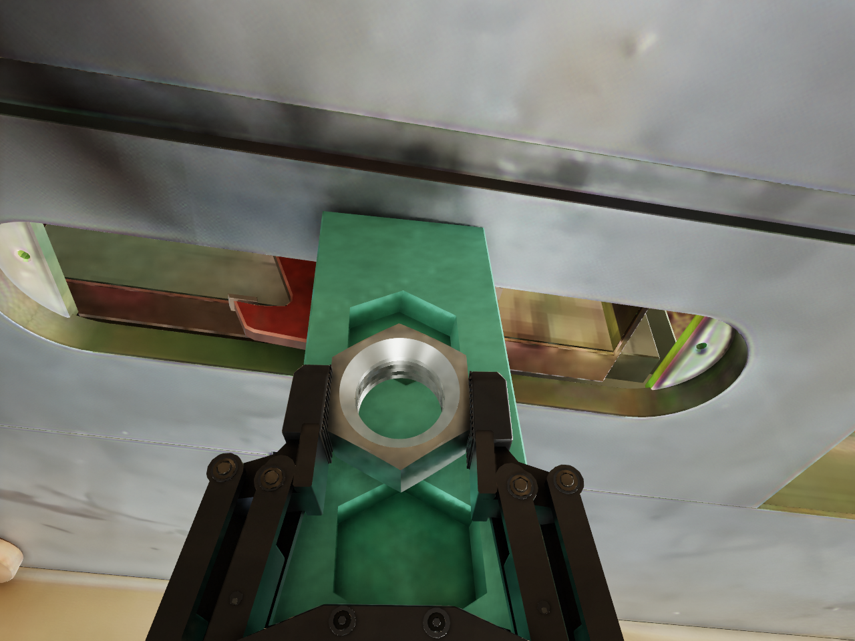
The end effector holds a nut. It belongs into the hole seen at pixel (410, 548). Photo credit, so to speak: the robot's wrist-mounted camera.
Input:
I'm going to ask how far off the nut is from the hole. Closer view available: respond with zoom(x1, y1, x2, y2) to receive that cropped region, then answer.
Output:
zoom(110, 171, 580, 641)
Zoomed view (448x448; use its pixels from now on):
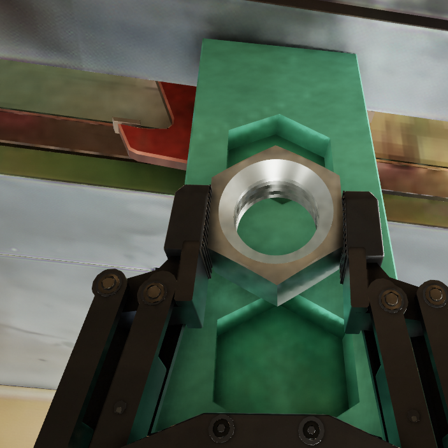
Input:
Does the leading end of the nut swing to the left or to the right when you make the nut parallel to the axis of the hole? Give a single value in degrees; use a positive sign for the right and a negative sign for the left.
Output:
-5
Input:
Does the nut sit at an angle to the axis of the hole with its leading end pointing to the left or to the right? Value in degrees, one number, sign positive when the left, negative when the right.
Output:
-5
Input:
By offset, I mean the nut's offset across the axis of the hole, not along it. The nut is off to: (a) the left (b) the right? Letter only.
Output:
a
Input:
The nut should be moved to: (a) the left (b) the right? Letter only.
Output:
b
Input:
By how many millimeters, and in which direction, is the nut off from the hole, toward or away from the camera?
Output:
24.4 mm away from the camera
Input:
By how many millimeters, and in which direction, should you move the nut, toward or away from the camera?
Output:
24.4 mm toward the camera
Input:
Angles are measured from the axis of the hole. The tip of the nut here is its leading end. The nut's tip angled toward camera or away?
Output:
away
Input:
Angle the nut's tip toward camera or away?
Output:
toward
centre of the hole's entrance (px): x=286, y=359
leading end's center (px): x=276, y=238
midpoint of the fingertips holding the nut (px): x=278, y=200
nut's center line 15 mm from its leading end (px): x=276, y=215
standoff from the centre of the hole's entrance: 17.6 mm
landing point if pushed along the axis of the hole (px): x=269, y=270
